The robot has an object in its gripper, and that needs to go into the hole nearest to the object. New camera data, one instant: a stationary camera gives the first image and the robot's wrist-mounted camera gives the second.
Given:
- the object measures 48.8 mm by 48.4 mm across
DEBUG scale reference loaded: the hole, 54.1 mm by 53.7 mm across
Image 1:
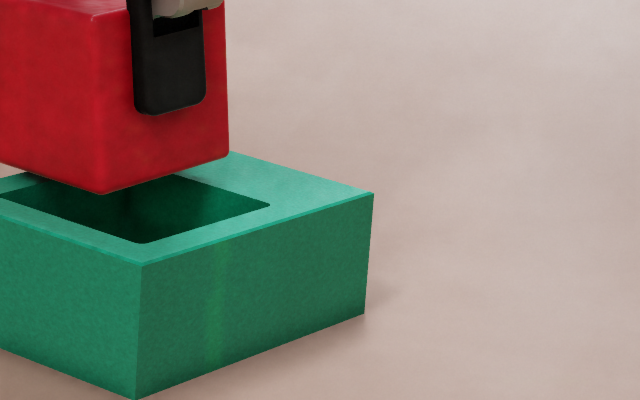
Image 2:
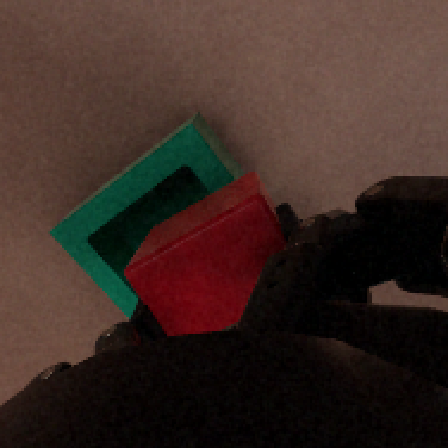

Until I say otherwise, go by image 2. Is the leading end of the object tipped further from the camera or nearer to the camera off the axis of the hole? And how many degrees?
5° further

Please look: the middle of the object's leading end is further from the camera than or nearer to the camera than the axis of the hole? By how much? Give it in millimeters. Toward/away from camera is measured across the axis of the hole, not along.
6.9 mm nearer

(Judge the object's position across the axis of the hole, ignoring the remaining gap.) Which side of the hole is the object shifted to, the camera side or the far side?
The camera side, 6.9 mm.

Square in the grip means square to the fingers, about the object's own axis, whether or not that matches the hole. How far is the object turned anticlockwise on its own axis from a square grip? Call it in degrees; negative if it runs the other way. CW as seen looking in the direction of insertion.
0

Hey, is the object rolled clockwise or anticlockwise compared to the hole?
Clockwise

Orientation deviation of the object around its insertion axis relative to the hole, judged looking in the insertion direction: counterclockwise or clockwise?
clockwise
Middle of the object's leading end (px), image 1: (110, 160)
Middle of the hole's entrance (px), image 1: (135, 200)
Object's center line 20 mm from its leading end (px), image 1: (107, 91)
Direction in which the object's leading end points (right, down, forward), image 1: [0.02, 0.95, 0.32]
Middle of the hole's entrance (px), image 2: (175, 251)
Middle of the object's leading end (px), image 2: (231, 249)
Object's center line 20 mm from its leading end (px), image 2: (231, 266)
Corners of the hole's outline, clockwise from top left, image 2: (84, 239), (186, 162), (265, 263), (166, 329)
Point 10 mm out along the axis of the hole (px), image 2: (172, 261)
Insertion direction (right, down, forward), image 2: [0.01, -0.32, 0.95]
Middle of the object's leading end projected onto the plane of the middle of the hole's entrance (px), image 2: (231, 245)
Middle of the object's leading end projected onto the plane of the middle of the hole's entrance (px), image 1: (110, 175)

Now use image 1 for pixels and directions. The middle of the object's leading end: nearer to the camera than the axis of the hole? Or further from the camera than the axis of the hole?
Further

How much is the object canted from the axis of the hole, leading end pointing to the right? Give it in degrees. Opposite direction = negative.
5

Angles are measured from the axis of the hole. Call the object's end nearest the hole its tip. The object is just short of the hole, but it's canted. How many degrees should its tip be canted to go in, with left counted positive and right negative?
+5°
